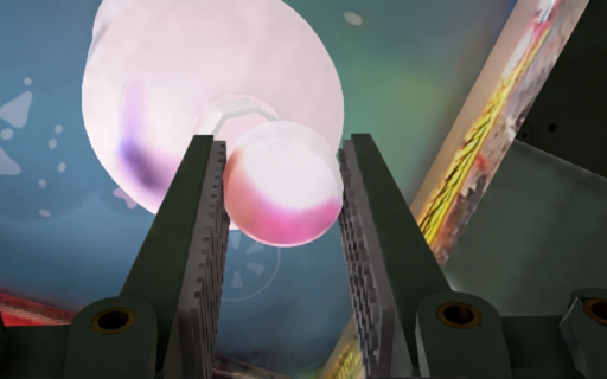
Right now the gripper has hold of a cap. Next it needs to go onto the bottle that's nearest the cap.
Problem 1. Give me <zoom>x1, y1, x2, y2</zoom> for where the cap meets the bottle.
<zoom>140, 50, 370, 280</zoom>
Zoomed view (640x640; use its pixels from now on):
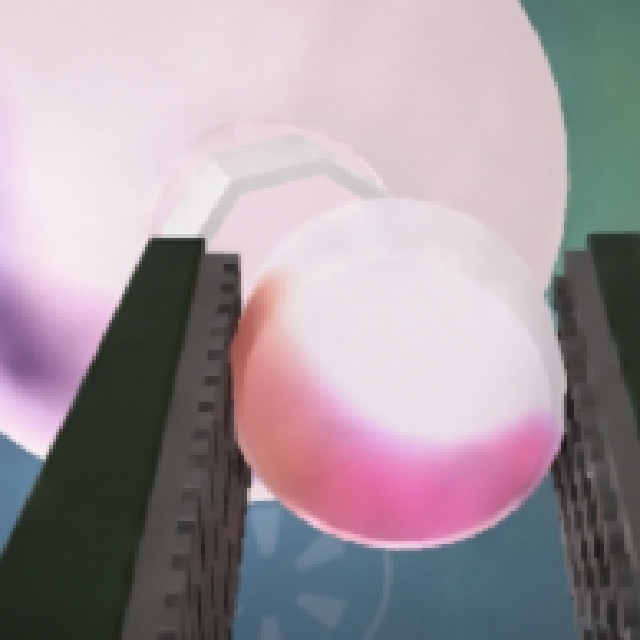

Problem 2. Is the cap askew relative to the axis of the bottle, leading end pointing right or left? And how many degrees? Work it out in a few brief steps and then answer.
Leading end at [398, 346]
10 mm back along its center line: [398, 380]
If it were straight, that would be at [428, 381]
The difference has a component of 28.5 px left
At about 11.76 px/mm, that's 28.5 / 11.76 = 2.4 mm
Its tail end leans asin(2.4 / 10) = 14° that way, so its leading end points right
So: 14° right

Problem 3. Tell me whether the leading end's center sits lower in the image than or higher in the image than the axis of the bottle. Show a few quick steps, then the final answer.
Leading end at [398, 346], bottle at [303, 280]
Gap along the axis ≈ 8.4 mm
Pushed straight on, it lands at [375, 320]
Its miss has a component of 45.5 px down in the image
Scale that way ≈ 10.62 px/mm
Offset = 45.5 / 10.62 = 4.3 mm
So: Lower

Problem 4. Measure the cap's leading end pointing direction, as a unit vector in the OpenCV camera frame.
[-0.03, -0.30, 0.95]

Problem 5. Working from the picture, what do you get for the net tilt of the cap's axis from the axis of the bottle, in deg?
14
